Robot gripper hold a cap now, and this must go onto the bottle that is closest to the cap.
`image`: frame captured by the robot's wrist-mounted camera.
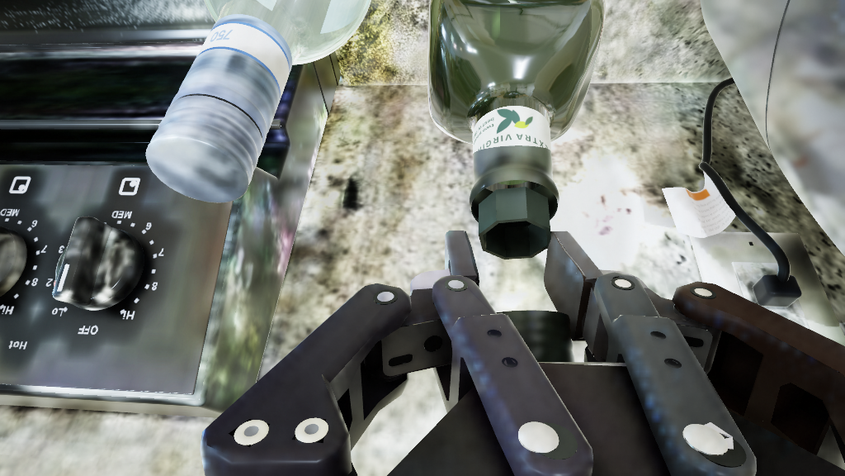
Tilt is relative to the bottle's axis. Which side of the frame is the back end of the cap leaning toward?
Right
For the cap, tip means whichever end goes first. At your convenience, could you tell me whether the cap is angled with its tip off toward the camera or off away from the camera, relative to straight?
Toward
